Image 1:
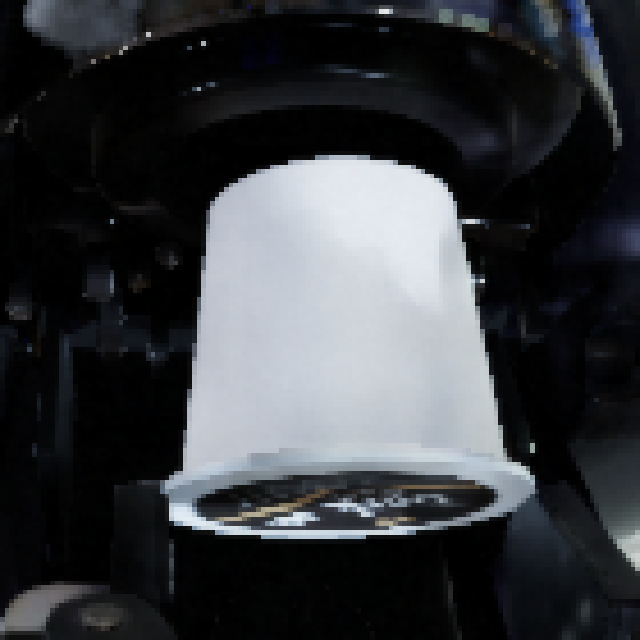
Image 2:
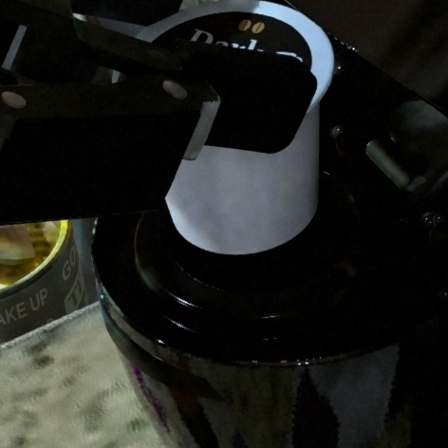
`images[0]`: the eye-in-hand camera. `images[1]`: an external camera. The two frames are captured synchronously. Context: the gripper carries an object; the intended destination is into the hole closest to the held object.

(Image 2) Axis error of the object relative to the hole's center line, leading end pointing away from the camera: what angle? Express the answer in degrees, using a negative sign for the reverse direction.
0

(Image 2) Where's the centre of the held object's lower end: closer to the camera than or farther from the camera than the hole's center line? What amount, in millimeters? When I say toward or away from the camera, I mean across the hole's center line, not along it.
Farther, 1.7 mm

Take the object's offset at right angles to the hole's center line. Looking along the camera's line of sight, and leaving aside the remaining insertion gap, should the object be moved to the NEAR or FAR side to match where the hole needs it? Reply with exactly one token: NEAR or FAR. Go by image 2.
NEAR

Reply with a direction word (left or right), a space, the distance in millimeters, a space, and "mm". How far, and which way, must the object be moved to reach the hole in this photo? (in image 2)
right 3.5 mm

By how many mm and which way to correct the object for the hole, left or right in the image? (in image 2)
3.5 mm right
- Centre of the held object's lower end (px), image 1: [331, 214]
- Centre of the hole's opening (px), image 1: [307, 181]
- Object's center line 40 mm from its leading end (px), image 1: [345, 483]
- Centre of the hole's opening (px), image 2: [263, 225]
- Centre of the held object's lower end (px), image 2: [244, 203]
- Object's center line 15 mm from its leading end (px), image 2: [237, 157]
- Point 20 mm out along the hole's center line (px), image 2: [253, 164]
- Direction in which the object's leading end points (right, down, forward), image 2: [0.12, 0.76, 0.64]
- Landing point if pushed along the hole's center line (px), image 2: [248, 222]
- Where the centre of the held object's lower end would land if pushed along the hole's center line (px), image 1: [329, 174]
